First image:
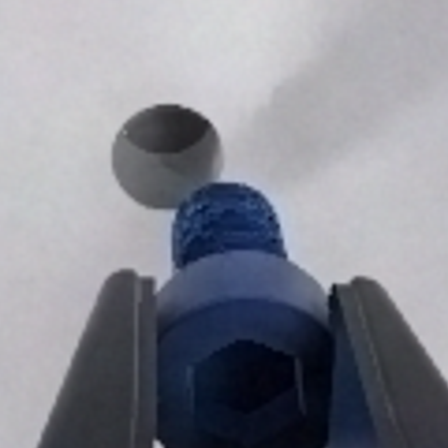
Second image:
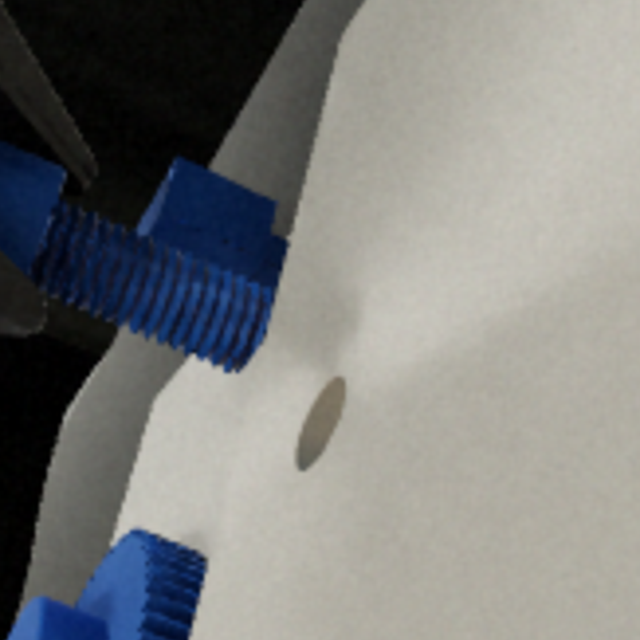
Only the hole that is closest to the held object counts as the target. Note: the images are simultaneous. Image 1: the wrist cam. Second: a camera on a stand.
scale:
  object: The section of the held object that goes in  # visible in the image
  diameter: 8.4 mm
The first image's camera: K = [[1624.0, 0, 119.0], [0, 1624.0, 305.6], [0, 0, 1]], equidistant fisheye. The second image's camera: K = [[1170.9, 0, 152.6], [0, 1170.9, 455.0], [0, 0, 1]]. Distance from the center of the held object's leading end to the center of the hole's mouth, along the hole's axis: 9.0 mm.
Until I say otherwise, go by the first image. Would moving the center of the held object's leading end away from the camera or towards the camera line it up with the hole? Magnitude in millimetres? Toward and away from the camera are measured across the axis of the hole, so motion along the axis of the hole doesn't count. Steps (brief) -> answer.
The first image: leading end at (225, 230), hole at (167, 158)
The second image: leading end at (252, 332), hole at (318, 423)
Let g be the gap along the axis, d the offset away from the first image's camera, and s the offset to the right in the first image
s ≈ 3.9 mm
In the first image it looks 5.8 mm out along the axis: 0.33 g + 0.94 d - 0.04 s = 5.8
In the second image it looks 8.5 mm out along the axis: 0.95 g - 0.26 d + 0.17 s = 8.5
Solving: g = 9.1 mm, d = 3.1 mm
So: towards, 3.1 mm
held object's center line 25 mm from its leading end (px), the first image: (241, 372)
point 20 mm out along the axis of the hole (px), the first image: (174, 253)
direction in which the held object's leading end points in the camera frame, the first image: [0.02, -0.40, 0.92]
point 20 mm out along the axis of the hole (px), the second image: (115, 335)
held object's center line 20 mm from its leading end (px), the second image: (39, 244)
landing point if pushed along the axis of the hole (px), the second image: (342, 372)
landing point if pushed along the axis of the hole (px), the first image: (219, 188)

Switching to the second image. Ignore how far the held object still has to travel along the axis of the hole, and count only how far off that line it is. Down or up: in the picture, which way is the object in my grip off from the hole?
up

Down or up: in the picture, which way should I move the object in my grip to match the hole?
down
